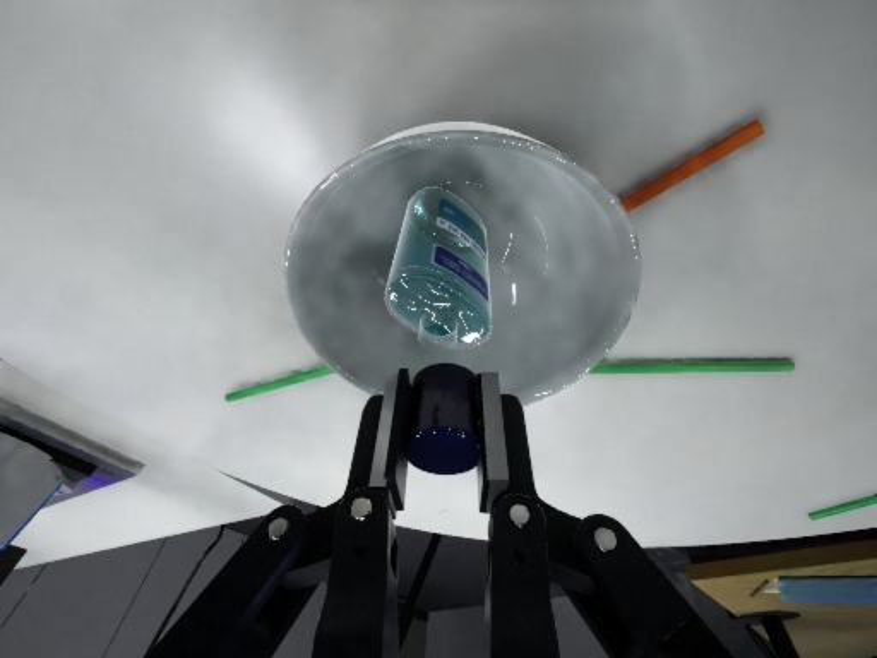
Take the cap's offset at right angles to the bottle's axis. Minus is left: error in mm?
5 mm
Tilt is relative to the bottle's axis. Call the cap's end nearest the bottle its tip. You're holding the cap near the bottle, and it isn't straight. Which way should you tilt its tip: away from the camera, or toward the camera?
toward
